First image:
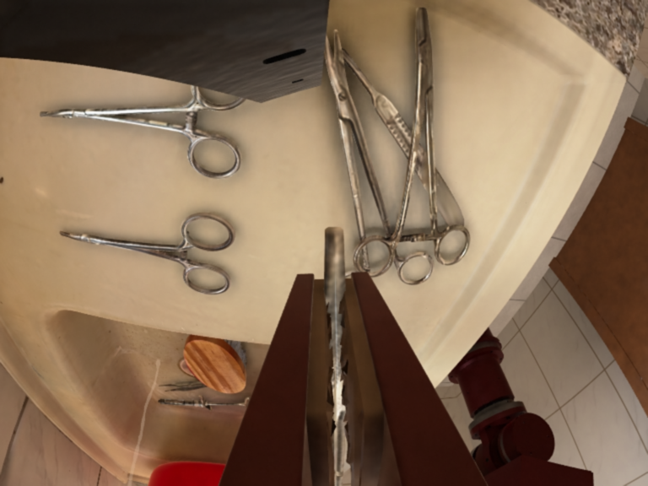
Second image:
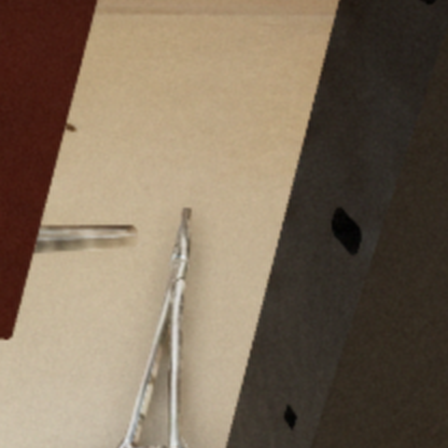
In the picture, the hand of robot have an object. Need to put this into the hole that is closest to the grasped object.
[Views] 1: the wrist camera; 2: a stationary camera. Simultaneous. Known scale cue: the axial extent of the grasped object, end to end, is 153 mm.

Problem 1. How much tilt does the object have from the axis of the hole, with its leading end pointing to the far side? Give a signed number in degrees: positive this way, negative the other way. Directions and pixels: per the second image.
-15
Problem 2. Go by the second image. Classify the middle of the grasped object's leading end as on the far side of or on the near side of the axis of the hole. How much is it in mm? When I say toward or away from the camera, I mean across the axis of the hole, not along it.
Near side, 1 mm
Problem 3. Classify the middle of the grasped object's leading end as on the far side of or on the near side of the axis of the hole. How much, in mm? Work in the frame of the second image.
Near side, 1 mm
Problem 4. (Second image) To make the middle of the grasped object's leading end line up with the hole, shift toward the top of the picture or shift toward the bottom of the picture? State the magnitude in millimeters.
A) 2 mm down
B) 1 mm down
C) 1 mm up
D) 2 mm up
A
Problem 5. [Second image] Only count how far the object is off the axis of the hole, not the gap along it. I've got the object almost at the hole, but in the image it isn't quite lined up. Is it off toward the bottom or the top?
top
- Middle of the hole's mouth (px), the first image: (284, 56)
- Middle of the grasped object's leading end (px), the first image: (334, 227)
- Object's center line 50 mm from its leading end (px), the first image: (335, 407)
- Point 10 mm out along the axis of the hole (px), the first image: (301, 114)
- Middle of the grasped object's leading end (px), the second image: (137, 236)
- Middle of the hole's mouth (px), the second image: (346, 231)
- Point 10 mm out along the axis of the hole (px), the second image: (279, 237)
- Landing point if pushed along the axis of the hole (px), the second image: (350, 217)
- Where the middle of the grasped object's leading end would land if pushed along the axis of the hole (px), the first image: (283, 53)
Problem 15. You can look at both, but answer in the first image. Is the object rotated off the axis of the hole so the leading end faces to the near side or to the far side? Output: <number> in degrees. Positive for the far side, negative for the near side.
-7
